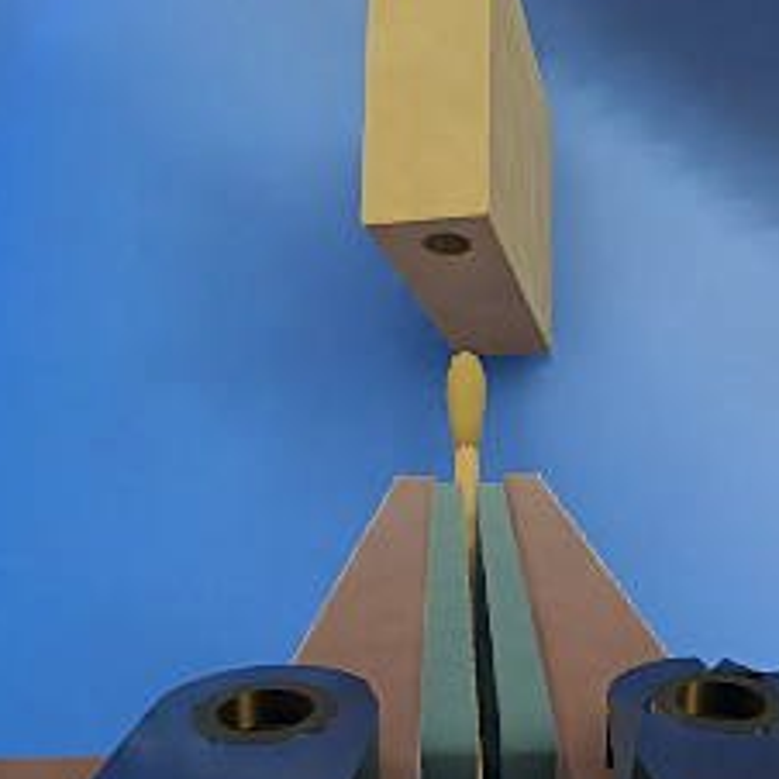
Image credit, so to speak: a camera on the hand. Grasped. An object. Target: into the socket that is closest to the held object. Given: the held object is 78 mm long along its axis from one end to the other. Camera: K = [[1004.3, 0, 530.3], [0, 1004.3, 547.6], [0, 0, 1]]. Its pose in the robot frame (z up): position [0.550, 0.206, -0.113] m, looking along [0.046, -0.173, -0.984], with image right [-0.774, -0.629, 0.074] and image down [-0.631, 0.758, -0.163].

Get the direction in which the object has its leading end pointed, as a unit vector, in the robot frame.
[0.63, -0.75, -0.19]

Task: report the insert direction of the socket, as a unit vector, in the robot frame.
[0.63, -0.78, 0.00]

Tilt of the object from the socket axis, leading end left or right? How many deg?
Left, 1°

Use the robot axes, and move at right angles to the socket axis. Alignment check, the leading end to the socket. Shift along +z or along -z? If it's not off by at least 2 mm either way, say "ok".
+z

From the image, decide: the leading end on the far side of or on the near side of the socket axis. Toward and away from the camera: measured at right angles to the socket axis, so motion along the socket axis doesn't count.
Far side

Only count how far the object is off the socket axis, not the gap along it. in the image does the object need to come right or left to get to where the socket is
left

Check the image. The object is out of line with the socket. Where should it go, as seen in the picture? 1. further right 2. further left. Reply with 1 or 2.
2

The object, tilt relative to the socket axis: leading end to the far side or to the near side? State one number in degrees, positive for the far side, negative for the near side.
11

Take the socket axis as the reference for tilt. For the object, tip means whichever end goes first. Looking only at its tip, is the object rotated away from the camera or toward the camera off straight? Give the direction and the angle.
Away from the camera, 11°

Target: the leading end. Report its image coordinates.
(465, 354)

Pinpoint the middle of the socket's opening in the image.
(446, 244)

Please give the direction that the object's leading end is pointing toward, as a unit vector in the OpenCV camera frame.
[-0.03, -0.94, 0.35]

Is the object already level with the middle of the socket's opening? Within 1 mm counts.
No

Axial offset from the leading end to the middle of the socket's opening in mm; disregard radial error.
12.7 mm

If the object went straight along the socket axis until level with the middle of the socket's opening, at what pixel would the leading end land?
(467, 259)

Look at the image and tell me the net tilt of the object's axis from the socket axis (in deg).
11°
